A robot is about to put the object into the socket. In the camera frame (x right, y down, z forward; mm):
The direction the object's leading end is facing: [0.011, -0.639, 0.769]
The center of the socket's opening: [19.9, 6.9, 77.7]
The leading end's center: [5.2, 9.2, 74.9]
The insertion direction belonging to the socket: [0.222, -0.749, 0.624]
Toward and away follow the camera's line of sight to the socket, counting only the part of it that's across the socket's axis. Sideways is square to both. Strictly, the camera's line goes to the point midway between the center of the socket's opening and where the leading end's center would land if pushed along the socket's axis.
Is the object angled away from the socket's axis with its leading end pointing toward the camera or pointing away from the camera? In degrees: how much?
Away, 10.2°
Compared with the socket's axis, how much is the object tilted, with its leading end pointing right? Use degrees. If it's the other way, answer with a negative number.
-12.4
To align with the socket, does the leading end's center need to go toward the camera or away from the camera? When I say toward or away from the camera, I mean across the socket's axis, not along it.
Away
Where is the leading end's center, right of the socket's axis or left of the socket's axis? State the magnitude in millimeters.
Left, 13 mm
